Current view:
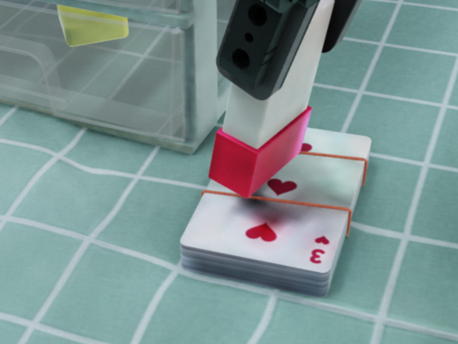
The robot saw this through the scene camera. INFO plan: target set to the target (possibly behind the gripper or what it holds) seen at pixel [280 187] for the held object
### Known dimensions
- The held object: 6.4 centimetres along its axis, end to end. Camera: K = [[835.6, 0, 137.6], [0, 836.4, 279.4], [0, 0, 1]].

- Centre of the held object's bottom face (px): (255, 164)
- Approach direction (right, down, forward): [0.07, 0.71, 0.70]
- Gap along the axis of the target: 14.7 mm
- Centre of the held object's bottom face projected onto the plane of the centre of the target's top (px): (254, 195)
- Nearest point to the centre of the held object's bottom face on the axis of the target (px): (282, 156)

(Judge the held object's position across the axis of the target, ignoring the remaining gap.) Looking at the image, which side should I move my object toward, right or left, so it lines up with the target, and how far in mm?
Right, 10.2 mm

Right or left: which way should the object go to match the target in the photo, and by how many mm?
Right, 10.2 mm

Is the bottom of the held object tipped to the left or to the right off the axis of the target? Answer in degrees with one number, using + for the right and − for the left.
-8.9

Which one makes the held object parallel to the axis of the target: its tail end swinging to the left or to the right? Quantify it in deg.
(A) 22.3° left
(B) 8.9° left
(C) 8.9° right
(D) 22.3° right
B

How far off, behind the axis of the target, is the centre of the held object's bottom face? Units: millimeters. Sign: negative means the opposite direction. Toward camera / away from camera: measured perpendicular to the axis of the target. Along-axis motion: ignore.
-5.4

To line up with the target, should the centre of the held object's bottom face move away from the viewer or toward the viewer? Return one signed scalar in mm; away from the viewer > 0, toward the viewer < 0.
5.4

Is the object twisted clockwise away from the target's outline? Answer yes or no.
Yes

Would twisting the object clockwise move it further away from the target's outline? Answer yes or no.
Yes
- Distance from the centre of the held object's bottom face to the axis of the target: 11.5 mm
